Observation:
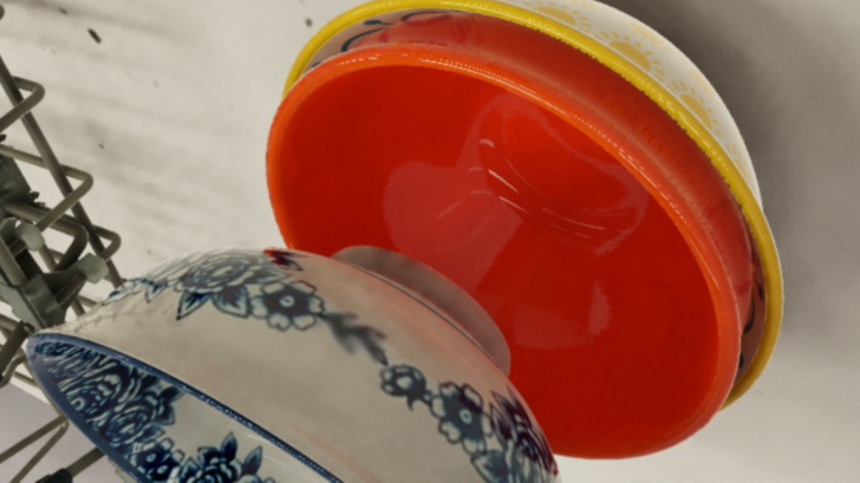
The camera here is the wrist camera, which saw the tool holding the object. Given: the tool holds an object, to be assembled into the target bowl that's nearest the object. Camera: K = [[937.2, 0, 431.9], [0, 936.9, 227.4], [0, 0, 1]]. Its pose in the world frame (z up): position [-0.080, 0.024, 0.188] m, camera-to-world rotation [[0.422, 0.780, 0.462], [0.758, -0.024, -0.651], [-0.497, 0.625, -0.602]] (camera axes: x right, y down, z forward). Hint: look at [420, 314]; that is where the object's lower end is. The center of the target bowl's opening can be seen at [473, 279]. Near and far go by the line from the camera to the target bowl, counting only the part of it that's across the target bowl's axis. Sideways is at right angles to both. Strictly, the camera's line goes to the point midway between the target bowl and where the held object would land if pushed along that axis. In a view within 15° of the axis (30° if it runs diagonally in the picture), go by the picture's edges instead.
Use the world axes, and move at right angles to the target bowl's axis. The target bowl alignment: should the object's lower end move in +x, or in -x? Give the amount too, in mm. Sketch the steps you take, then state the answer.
Move right ≈ 4.9 mm, along [0.77, 0.63, 0.00]
Move away from the camera ≈ -17.4 mm, along [0.63, -0.77, 0.00]
x: 4.9 × 0.77 + -17.4 × 0.63 = -7.2 mm
Answer: 7.2 mm -x

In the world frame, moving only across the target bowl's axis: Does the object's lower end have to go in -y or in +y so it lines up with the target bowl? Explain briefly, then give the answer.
Move right ≈ 4.9 mm, along [0.77, 0.63, 0.00]
Move away from the camera ≈ -17.4 mm, along [0.63, -0.77, 0.00]
y: 4.9 × 0.63 + -17.4 × -0.77 = 16.5 mm
Answer: +y

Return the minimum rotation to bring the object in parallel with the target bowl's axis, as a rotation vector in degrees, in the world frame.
[-4, -7, 0]

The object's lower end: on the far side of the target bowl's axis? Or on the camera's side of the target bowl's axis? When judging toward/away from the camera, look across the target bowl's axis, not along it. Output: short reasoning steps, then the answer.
Leading end at [420, 314], target bowl at [473, 279]
Gap along the axis ≈ 4.2 mm
Pushed straight in, it lands at [429, 301]
Its miss has a component of 44.3 px away from the camera
Scale that way ≈ 2.55 px/mm
Offset = 44.3 / 2.55 = 17.4 mm
Answer: far side

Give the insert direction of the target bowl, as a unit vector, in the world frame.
[0.00, 0.00, -1.00]

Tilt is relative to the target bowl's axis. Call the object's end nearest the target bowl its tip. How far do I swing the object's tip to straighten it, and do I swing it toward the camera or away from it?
8°, away from the camera

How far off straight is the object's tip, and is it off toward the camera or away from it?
8°, toward the camera

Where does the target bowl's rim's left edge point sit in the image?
[277, 136]

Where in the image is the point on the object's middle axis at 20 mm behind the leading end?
[373, 383]

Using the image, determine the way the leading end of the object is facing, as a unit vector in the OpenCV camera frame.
[0.50, -0.71, 0.49]
